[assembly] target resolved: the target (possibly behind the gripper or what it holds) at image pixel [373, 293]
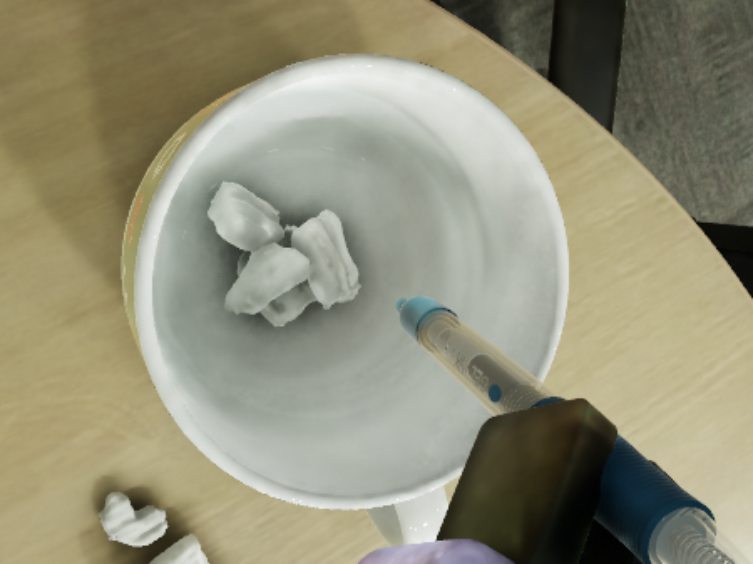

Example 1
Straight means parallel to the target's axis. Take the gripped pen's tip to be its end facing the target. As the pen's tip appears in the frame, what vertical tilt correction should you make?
Tip tilted down
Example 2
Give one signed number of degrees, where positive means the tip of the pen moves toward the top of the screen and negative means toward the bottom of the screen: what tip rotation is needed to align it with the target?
-7
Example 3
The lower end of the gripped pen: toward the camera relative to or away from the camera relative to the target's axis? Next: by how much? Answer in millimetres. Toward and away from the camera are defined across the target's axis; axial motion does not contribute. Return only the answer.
away, 3 mm
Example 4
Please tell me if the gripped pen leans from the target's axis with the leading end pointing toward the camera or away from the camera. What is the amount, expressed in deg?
away, 4 degrees
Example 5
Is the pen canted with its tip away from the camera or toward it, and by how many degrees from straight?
Tip away from the camera, 4°
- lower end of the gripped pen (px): [403, 305]
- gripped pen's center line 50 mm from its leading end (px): [470, 363]
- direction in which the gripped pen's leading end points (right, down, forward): [-0.28, -0.28, 0.92]
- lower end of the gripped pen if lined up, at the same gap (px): [392, 300]
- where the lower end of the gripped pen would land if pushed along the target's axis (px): [384, 297]
